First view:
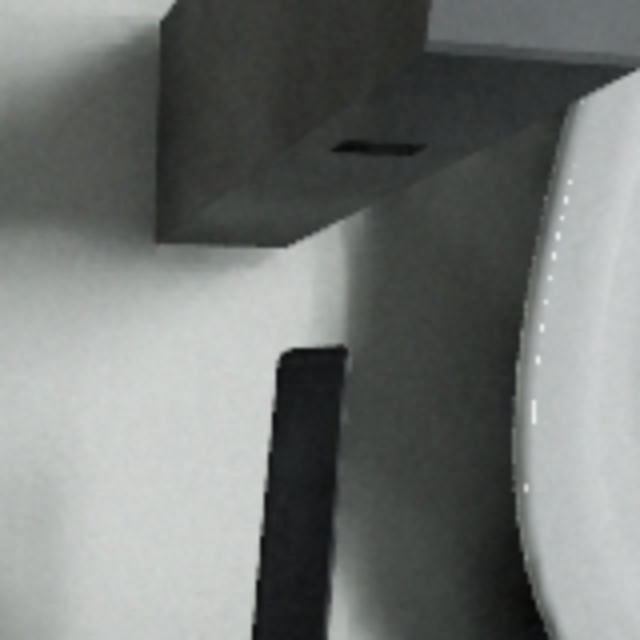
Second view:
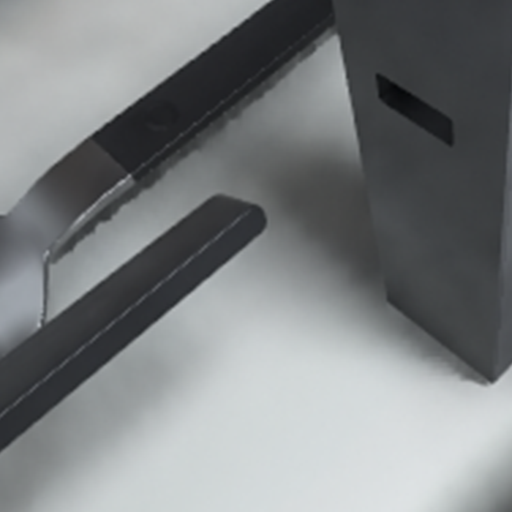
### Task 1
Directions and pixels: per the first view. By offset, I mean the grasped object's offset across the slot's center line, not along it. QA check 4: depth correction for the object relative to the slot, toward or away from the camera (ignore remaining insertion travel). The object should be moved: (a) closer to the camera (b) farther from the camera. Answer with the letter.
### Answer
b
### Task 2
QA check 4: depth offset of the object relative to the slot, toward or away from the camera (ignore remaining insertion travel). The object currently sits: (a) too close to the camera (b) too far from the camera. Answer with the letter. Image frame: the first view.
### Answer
a
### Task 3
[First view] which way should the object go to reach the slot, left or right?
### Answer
right
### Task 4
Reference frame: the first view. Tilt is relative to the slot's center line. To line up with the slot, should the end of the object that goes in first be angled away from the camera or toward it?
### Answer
toward
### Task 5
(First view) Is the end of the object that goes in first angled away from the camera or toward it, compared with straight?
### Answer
away
